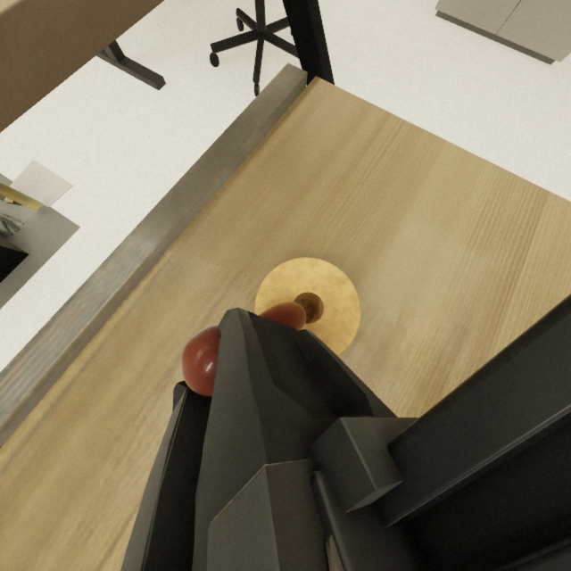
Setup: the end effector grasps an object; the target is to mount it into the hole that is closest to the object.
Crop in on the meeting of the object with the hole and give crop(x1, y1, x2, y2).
crop(230, 270, 350, 390)
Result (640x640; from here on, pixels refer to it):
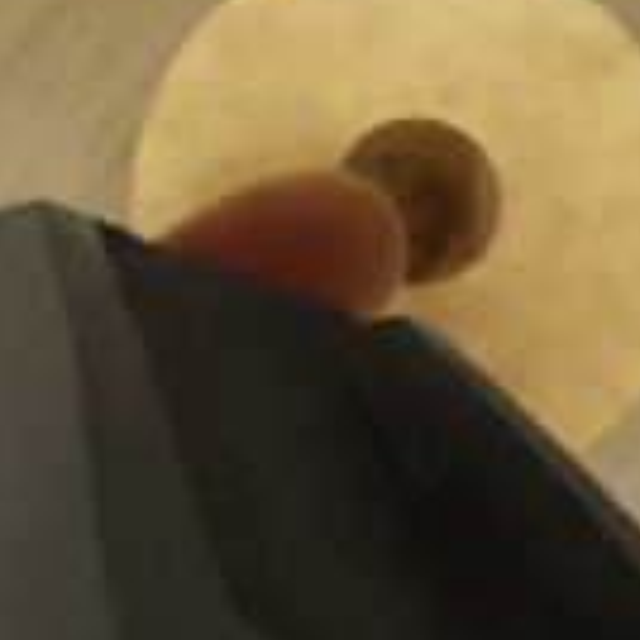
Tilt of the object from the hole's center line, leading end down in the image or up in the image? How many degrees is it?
14 degrees up
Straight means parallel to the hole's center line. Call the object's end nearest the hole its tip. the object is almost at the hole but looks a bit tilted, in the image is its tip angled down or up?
its tip is angled up.
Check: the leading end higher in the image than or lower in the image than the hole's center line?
Lower
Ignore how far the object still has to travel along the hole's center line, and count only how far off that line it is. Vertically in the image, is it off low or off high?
Low
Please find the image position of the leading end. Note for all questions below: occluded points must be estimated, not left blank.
(336, 244)
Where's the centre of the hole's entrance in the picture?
(417, 199)
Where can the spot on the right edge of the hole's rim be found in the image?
(501, 199)
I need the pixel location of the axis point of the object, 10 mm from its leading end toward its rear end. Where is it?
(303, 262)
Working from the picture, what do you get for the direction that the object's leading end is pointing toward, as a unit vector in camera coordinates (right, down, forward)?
[0.37, -0.04, 0.93]
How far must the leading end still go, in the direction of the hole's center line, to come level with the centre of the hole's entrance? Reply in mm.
Unclear when looking along the axis: roughly 5 to 18 mm. A look from the side would help.
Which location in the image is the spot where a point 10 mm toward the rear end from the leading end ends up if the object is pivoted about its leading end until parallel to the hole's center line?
(342, 238)
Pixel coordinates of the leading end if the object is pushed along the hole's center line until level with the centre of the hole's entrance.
(331, 248)
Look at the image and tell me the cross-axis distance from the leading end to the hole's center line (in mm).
12.1
